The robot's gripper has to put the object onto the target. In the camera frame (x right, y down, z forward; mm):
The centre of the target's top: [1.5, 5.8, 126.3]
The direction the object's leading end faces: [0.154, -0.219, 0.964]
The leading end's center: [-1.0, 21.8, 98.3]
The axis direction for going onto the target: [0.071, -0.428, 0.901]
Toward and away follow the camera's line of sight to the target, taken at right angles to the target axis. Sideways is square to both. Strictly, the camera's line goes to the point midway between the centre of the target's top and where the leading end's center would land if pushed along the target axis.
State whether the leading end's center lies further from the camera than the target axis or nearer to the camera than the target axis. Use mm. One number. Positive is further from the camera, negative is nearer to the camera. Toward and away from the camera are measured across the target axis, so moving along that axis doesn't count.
2.4
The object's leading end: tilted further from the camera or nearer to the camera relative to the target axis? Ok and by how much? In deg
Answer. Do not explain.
Further, 12 degrees
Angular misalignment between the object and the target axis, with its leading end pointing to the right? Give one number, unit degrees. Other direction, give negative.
6
